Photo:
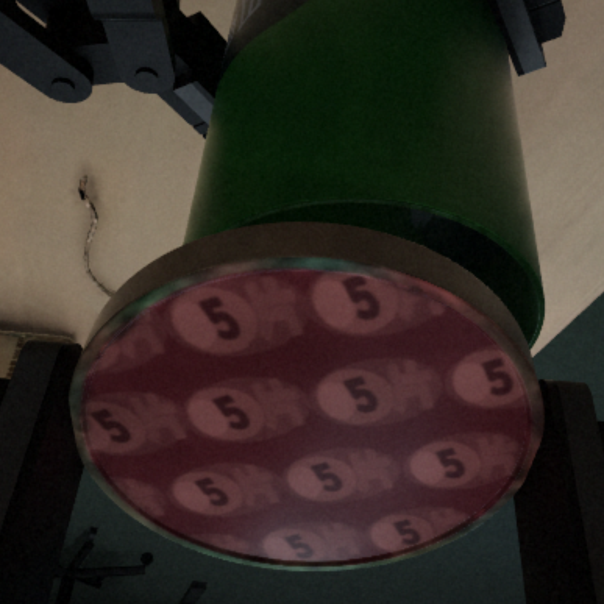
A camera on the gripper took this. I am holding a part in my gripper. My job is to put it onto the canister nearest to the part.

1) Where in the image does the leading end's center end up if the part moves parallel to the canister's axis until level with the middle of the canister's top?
(317, 309)
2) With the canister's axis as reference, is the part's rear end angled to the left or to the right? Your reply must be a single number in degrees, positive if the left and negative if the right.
-0.6
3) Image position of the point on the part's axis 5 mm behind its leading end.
(310, 430)
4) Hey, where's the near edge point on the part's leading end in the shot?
(313, 220)
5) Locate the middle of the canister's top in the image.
(358, 328)
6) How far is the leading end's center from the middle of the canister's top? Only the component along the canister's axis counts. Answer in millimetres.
19.1 mm
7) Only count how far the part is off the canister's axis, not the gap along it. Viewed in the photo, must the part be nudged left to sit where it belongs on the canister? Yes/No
No
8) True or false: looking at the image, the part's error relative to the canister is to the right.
False
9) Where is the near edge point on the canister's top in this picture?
(369, 200)
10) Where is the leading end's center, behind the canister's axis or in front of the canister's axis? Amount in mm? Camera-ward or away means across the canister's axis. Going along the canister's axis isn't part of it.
5.6 mm in front
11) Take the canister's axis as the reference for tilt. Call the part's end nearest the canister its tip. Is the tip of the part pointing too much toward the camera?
No
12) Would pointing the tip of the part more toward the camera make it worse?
No
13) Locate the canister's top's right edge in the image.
(542, 336)
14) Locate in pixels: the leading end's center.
(311, 406)
